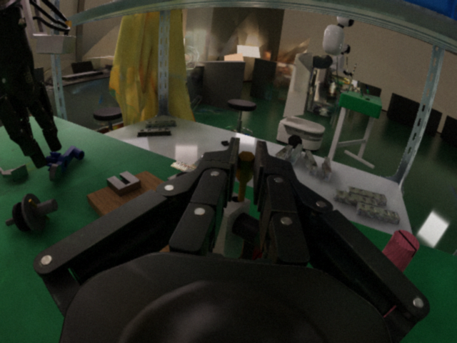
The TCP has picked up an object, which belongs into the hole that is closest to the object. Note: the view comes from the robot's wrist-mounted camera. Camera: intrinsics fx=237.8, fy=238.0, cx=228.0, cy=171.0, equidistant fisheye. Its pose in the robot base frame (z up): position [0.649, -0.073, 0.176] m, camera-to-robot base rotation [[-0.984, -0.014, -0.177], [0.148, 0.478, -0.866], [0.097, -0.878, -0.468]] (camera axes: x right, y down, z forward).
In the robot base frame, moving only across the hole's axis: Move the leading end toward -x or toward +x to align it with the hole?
+x
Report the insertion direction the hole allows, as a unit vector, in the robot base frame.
[0.00, 0.00, -1.00]
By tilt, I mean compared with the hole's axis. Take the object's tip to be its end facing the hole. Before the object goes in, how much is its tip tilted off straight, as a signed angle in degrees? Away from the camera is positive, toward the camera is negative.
+14°
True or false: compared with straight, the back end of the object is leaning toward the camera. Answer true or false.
true
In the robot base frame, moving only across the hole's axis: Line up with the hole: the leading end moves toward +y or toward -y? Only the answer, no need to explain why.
-y
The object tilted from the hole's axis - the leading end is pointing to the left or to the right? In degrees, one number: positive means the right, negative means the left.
1
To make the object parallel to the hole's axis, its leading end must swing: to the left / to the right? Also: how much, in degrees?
1° left
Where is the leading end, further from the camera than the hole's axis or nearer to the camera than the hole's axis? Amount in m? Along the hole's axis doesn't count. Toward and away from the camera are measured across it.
0.0016 m nearer
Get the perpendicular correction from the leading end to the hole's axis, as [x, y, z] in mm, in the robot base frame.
[2.7, -2.4, 0.0]
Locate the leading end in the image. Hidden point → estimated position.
[240, 200]
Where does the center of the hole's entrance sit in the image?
[236, 199]
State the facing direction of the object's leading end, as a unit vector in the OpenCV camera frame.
[-0.05, 0.75, 0.66]
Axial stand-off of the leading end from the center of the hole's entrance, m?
0.0009 m
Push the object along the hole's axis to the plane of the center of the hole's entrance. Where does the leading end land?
[240, 201]
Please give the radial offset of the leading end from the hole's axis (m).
0.0036
